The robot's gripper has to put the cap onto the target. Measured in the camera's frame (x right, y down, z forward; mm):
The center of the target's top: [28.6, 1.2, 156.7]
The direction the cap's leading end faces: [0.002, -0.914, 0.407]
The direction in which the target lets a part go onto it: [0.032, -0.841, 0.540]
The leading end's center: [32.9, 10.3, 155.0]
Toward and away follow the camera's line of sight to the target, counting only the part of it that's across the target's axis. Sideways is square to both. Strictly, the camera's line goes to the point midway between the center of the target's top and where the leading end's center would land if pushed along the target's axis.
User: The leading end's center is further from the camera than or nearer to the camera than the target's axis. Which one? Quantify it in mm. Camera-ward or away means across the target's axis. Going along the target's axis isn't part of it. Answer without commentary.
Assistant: 4.4 mm further
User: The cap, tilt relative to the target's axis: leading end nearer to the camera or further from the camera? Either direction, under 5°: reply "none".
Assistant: nearer
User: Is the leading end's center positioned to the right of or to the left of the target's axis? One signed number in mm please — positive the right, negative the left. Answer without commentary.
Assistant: +3.7
